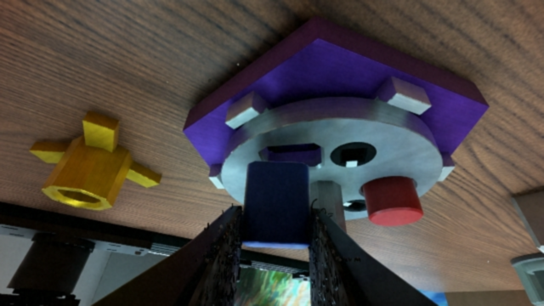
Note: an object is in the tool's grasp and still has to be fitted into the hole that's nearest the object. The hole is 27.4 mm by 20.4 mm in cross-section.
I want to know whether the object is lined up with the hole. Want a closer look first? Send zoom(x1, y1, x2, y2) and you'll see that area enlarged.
zoom(150, 90, 360, 300)
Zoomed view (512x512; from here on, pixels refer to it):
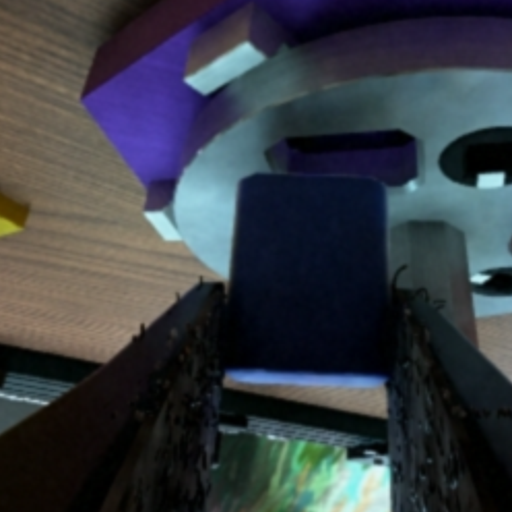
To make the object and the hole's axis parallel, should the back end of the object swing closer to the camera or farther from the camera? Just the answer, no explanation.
Closer
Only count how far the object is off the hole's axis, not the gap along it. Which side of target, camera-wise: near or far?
Near.
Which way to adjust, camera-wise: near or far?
Far.
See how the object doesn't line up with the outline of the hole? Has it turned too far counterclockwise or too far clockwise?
clockwise
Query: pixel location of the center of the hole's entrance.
(346, 168)
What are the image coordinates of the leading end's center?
(312, 192)
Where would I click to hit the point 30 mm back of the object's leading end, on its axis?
(306, 367)
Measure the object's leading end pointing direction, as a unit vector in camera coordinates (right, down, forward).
[0.04, -0.90, 0.43]
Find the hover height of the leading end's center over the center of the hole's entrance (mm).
7.5 mm
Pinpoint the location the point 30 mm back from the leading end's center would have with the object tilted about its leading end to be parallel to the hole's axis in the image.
(305, 361)
